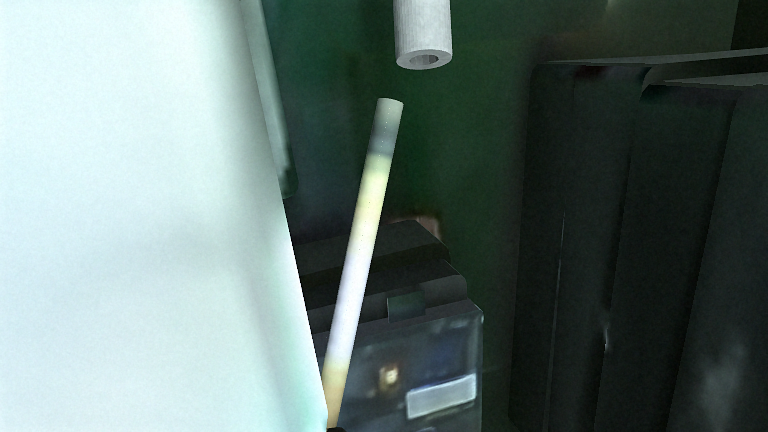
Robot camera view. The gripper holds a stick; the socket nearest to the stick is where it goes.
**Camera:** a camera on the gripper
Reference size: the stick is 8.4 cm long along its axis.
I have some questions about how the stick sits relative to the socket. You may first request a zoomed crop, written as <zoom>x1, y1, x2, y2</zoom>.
<zoom>240, 0, 540, 300</zoom>
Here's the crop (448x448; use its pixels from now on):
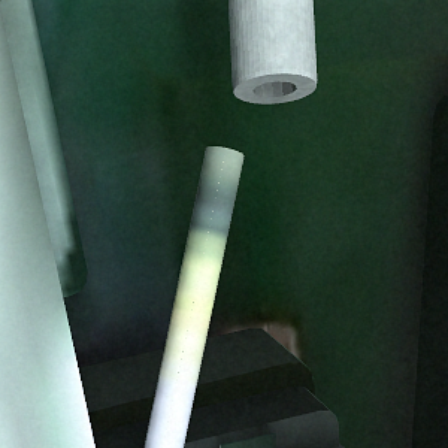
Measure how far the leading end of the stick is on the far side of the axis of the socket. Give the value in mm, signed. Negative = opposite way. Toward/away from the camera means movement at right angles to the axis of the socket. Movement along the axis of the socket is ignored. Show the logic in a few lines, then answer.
Leading end at (225, 151), socket at (274, 89)
Gap along the axis ≈ 8.8 mm
Pushed straight in, it lands at (221, 80)
Its miss has a component of 12.6 px closer to the camera
Scale that way ≈ 2.9 px/mm
Offset = 12.6 / 2.9 = 4.3 mm
So: -4.3
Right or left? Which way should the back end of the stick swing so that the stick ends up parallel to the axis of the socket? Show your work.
Leading end at (225, 151)
30 mm back along its center line: (175, 390)
If it were straight, that would be at (236, 396)
The difference has a component of 61.6 px left
At about 8.11 px/mm, that's 61.6 / 8.11 = 7.6 mm
Its back end leans asin(7.6 / 30) = 15° that way, so its leading end points right
So: Right
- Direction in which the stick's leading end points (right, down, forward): [0.20, -0.98, -0.03]
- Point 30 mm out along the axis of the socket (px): (286, 322)
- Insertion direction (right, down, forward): [-0.05, -1.00, 0.03]
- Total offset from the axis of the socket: 7.9 mm
